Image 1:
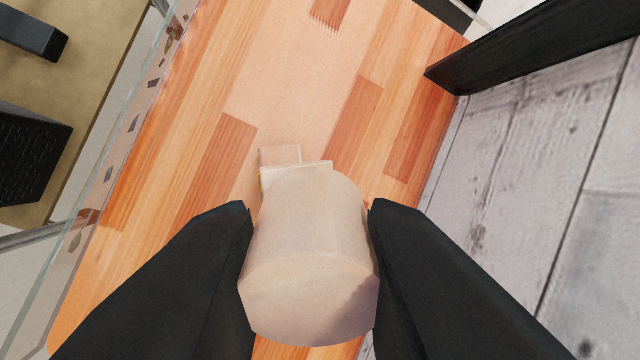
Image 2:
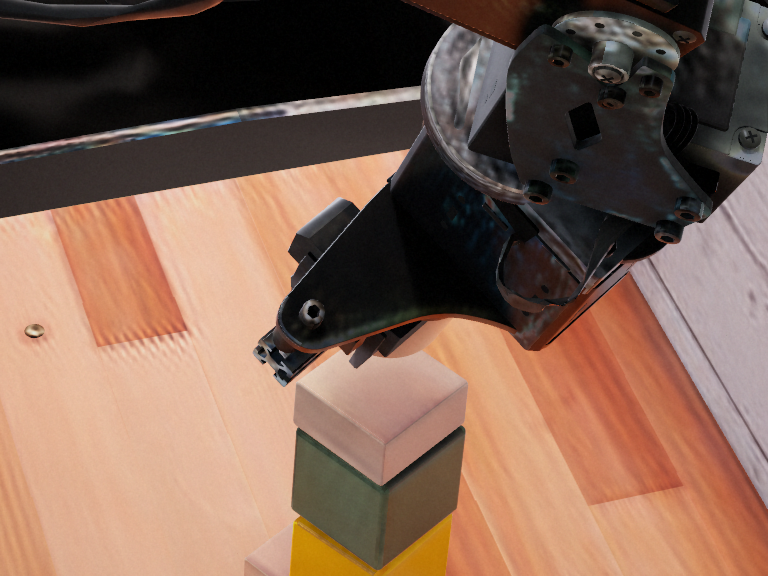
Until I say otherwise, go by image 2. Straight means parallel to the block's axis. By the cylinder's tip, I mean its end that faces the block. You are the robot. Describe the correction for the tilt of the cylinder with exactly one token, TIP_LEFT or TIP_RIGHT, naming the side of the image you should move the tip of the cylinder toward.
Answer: TIP_RIGHT
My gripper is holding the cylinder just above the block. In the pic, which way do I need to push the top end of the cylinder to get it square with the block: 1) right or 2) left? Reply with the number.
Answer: 2
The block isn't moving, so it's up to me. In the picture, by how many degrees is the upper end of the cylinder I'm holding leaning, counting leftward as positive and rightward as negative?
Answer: -12°
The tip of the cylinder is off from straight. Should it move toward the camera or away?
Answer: toward
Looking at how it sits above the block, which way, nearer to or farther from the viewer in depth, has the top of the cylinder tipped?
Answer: Toward the viewer
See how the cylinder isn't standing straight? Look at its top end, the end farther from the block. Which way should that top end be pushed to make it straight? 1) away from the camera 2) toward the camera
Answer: 1
